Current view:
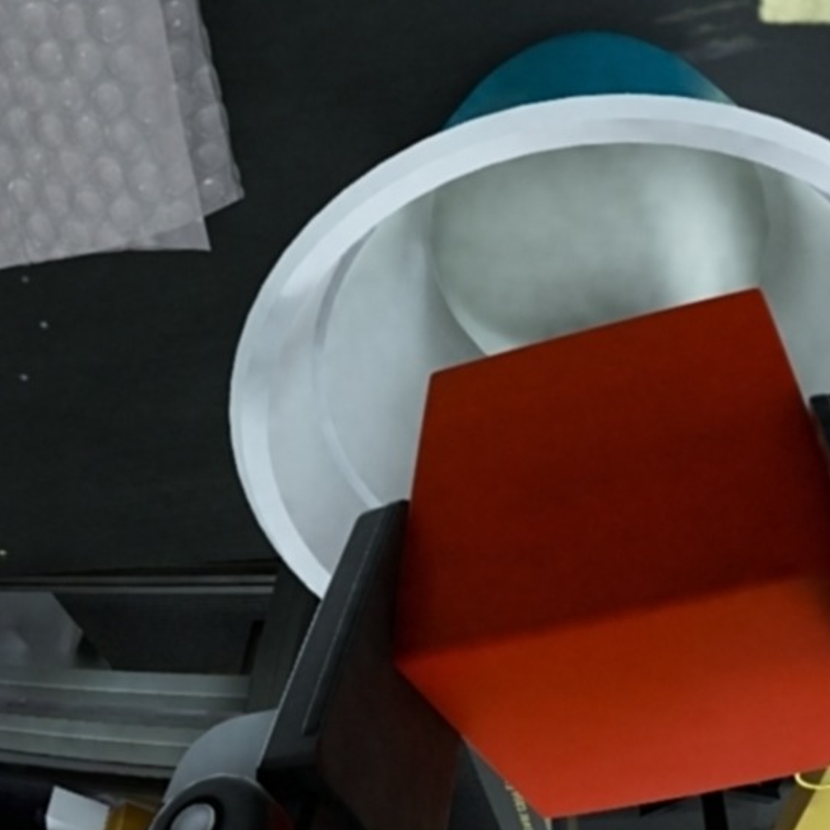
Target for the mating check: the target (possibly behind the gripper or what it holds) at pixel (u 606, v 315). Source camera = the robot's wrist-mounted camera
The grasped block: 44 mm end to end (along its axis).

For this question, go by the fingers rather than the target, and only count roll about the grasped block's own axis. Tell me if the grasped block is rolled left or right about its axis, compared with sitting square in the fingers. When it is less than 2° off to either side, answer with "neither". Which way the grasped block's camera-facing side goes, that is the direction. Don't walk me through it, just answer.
neither
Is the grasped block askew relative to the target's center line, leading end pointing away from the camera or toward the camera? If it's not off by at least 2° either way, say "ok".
ok
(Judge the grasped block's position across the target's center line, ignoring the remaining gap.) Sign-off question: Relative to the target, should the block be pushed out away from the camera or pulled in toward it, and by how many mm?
In toward the camera, 4.2 mm
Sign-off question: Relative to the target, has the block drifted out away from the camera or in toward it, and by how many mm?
Out away from the camera, 4.2 mm
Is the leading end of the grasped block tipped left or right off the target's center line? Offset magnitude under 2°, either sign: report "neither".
neither
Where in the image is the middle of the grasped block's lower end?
[632, 447]
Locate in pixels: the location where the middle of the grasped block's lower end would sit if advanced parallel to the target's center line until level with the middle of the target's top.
[620, 334]
